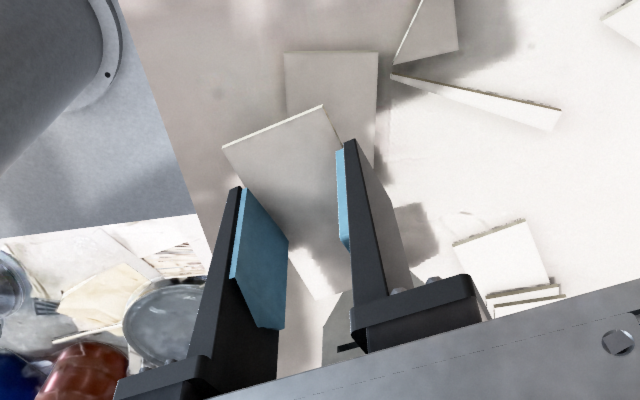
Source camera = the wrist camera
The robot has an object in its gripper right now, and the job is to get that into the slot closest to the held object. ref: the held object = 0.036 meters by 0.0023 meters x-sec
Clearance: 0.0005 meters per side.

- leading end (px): (358, 285)
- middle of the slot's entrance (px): (380, 337)
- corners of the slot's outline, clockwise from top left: (337, 346), (424, 322), (425, 329), (337, 352)
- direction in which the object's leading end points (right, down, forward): [0.42, 0.77, 0.48]
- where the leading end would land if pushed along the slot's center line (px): (382, 327)
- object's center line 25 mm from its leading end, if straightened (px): (332, 237)

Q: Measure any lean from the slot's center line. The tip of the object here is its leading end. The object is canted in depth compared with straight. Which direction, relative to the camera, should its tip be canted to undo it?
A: Away from the camera

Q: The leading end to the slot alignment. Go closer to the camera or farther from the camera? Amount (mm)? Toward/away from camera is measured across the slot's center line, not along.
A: 4 mm closer

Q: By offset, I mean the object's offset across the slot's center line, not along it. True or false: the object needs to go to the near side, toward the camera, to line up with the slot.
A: True

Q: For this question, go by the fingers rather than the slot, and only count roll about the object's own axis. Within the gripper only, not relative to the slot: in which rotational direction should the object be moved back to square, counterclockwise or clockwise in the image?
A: Clockwise

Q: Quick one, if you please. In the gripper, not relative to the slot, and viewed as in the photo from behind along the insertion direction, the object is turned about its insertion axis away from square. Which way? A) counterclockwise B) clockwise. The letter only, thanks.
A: A

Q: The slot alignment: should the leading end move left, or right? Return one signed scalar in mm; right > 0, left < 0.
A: -3

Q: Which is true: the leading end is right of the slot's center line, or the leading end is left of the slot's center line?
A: right
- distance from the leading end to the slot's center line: 5 mm
